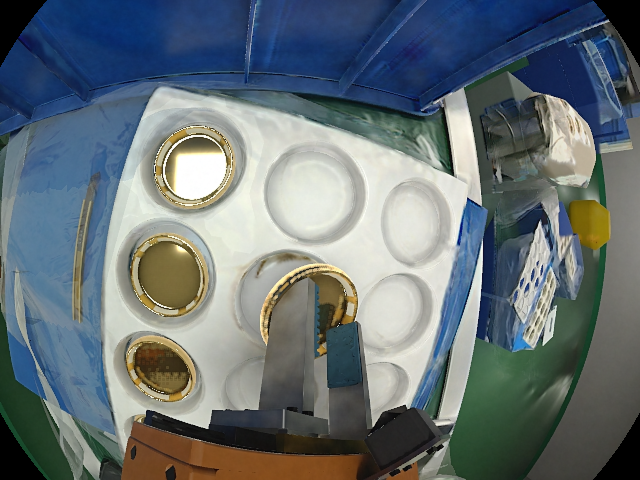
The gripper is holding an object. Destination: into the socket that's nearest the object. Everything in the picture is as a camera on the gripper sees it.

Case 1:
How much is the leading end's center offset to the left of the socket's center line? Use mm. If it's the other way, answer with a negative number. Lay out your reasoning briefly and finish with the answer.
Leading end at [308, 311], socket at [290, 303]
Gap along the axis ≈ 34.3 mm
Pushed straight in, it lands at [297, 297]
Its miss has a component of 7.3 px right
Scale that way ≈ 1.29 px/mm
Offset = 7.3 / 1.29 = 5.7 mm
Answer: -5.7
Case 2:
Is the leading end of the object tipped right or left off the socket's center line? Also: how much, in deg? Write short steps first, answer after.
Leading end at [308, 311]
10 mm back along its center line: [316, 319]
If it were straight, that would be at [312, 317]
The difference has a component of 4.4 px right
At about 1.61 px/mm, that's 4.4 / 1.61 = 2.7 mm
Its tail end leans asin(2.7 / 10) = 16° that way, so its leading end points left
Answer: 16 degrees left
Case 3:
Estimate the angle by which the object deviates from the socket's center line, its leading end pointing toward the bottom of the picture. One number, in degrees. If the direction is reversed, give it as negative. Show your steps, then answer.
Leading end at [308, 311]
10 mm back along its center line: [316, 319]
If it were straight, that would be at [312, 317]
The difference has a component of 2.8 px toward the bottom of the picture
At about 1.53 px/mm, that's 2.8 / 1.53 = 1.8 mm
Its tail end leans asin(1.8 / 10) = 10° that way, so its leading end points toward the top of the picture
Answer: -10
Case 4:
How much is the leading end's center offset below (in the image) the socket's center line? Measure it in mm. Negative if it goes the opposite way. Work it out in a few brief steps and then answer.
Leading end at [308, 311], socket at [290, 303]
Gap along the axis ≈ 34.3 mm
Pushed straight in, it lands at [297, 297]
Its miss has a component of 5.1 px toward the top of the picture
Scale that way ≈ 1.25 px/mm
Offset = 5.1 / 1.25 = 4.1 mm
Answer: -4.1
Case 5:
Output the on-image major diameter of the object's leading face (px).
101
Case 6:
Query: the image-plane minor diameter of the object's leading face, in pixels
77
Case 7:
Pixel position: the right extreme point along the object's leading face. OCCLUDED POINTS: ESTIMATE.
[349, 301]
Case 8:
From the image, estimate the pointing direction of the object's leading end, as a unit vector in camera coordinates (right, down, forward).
[-0.52, -0.22, 0.82]
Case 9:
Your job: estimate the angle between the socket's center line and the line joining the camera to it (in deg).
19
